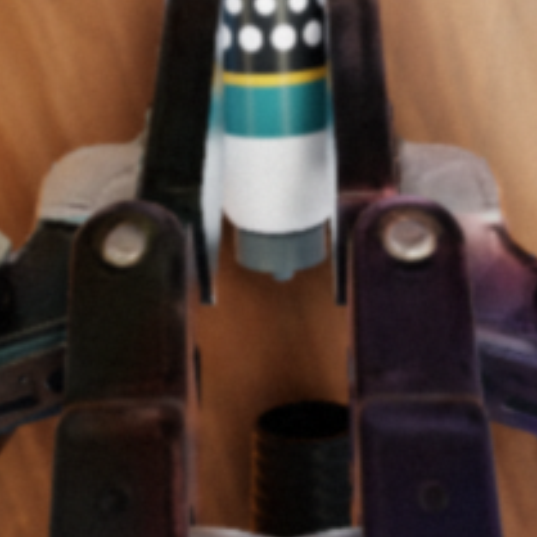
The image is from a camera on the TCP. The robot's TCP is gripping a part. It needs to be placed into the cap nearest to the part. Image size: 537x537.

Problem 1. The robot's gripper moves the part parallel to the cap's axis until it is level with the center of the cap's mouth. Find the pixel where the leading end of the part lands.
(290, 418)

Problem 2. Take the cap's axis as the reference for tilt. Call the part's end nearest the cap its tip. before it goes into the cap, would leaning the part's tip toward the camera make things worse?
no

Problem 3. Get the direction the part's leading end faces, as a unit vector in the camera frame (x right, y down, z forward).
[0.05, 0.98, 0.19]

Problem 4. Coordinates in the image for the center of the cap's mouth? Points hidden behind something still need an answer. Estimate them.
(307, 420)

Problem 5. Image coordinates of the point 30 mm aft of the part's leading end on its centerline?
(272, 70)

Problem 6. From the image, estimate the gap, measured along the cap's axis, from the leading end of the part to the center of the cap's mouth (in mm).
20.0 mm

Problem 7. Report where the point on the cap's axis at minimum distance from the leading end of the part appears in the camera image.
(300, 281)

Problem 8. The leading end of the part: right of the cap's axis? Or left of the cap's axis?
Left

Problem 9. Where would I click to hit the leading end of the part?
(282, 280)
